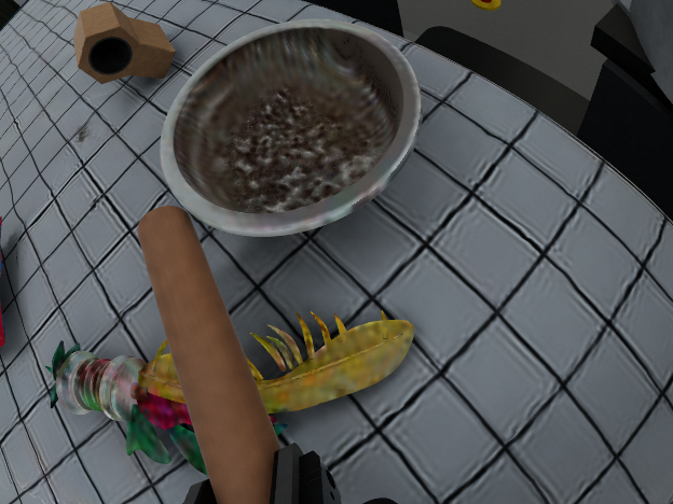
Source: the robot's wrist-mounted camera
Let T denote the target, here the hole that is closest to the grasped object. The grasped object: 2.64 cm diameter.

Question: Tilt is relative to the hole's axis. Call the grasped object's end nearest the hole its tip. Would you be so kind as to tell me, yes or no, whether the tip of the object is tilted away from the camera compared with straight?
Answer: Yes
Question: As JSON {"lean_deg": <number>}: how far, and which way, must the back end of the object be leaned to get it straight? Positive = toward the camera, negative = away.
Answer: {"lean_deg": -7}
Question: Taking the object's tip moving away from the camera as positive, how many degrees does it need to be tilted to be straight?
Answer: -7°
